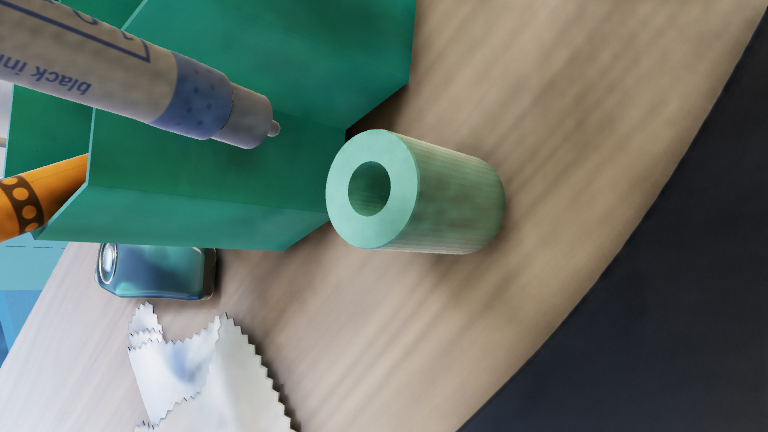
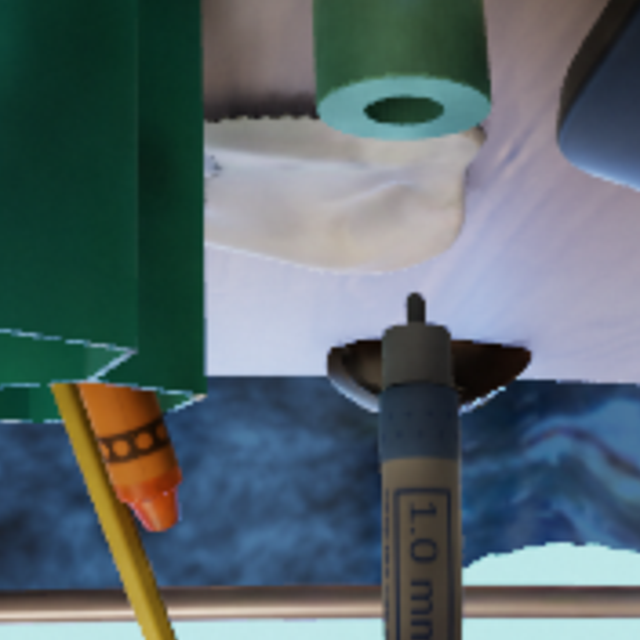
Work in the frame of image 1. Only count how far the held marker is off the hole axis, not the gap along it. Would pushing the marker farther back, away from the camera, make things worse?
No
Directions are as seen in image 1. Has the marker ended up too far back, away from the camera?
No
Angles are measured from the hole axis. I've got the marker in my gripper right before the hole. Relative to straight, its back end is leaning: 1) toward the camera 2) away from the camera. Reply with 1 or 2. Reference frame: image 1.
1
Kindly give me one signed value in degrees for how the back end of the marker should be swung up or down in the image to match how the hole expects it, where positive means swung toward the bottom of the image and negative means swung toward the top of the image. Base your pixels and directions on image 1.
+4°
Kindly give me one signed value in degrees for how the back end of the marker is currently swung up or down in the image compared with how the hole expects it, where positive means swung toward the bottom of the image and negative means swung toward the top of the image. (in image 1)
-4°
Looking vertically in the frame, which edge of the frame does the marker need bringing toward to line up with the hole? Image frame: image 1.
The bottom edge
